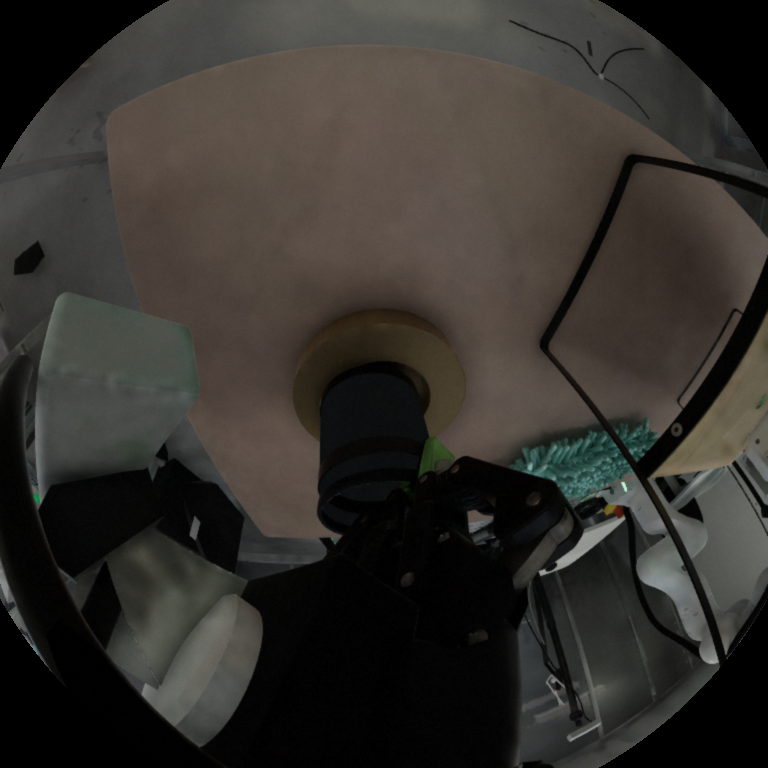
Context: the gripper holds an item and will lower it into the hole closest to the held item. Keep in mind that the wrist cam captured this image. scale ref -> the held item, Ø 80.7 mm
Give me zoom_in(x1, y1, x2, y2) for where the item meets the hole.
zoom_in(210, 270, 470, 530)
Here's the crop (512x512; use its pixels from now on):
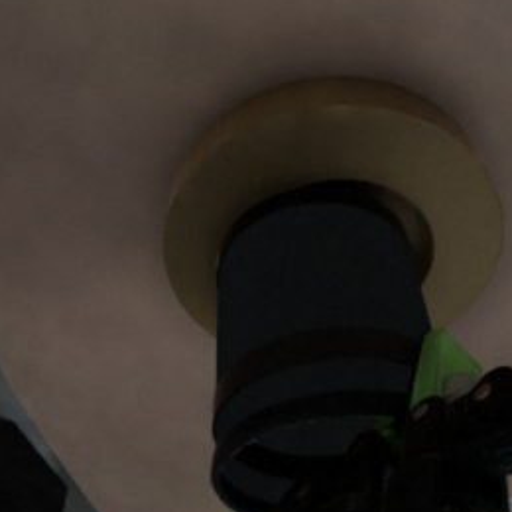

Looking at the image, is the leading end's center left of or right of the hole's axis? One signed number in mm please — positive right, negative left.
-9.3

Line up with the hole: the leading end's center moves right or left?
Right

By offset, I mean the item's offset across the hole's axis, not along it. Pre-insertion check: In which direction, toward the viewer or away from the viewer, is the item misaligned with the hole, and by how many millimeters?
Toward the viewer, 3.7 mm

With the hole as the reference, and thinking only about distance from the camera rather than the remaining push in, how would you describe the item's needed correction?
Further from the camera

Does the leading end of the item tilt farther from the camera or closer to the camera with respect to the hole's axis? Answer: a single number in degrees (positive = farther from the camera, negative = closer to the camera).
-1

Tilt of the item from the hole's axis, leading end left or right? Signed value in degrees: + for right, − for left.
-1

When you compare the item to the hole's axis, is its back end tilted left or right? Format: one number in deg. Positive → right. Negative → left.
1
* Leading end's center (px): (314, 264)
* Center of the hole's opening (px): (336, 262)
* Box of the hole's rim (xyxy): [237, 179, 433, 328]
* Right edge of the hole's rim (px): (434, 250)
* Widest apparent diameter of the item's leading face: 196 px
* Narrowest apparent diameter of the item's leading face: 143 px
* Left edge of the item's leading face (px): (218, 276)
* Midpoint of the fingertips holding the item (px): (434, 364)
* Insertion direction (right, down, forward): [-0.10, -0.62, 0.78]
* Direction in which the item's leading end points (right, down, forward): [-0.12, -0.63, 0.77]
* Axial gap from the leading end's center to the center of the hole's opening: 4.2 mm
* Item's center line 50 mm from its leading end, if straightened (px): (323, 359)
